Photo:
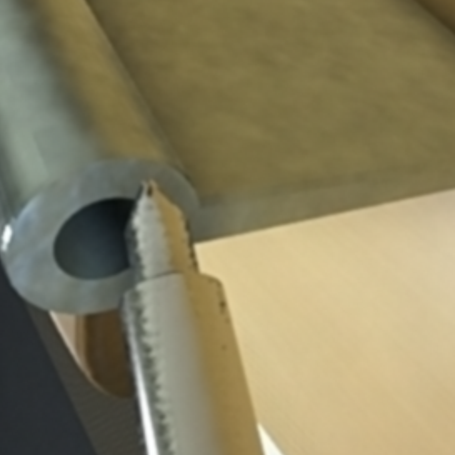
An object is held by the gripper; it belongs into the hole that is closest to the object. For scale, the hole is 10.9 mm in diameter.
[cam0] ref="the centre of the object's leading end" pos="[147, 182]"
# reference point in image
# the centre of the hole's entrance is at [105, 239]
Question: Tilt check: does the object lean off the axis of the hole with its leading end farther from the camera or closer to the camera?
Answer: Closer
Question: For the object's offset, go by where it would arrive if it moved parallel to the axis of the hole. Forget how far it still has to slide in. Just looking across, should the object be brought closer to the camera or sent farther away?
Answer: farther away
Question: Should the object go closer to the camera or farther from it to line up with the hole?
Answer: Farther
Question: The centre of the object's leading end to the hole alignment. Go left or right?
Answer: Left
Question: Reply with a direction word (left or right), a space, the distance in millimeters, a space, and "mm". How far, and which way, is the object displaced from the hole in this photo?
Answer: right 6.1 mm
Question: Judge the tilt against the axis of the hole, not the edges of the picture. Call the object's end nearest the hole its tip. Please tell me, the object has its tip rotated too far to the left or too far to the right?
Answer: Too far to the right.
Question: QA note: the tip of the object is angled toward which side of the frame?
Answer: Right
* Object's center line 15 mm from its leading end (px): [177, 331]
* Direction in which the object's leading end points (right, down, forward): [-0.14, -0.74, 0.66]
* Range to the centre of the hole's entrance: 10.1 cm
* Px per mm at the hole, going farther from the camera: 6.9
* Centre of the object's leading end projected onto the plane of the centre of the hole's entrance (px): [137, 164]
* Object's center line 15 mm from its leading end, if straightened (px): [207, 296]
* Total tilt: 19°
